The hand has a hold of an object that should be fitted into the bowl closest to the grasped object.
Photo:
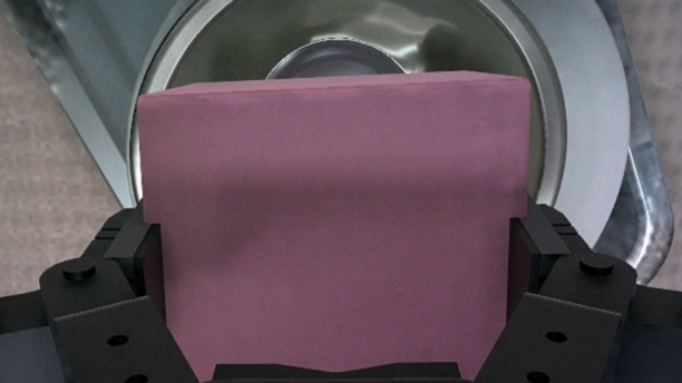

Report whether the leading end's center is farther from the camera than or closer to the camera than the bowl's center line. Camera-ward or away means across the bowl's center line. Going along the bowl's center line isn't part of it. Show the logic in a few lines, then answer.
Leading end at (332, 211), bowl at (353, 167)
Gap along the axis ≈ 35.1 mm
Pushed straight in, it lands at (321, 167)
Its miss has a component of 8.8 px closer to the camera
Scale that way ≈ 3.03 px/mm
Offset = 8.8 / 3.03 = 2.9 mm
Final answer: closer

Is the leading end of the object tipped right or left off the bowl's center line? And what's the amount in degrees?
2° right

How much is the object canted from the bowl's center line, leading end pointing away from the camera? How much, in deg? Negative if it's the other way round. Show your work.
Leading end at (332, 211)
50 mm back along its center line: (334, 266)
If it were straight, that would be at (355, 308)
The difference has a component of 43.7 px closer to the camera
At about 4.43 px/mm, that's 43.7 / 4.43 = 9.9 mm
Its tail end leans asin(9.9 / 50) = 11° that way, so its leading end points farther from the camera
Final answer: 11

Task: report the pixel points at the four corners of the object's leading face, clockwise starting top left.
(187, 77), (470, 70), (465, 335), (204, 342)

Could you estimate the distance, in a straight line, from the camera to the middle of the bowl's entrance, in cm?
22.3 cm

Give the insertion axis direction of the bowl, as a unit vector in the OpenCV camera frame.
[-0.09, -0.37, 0.92]
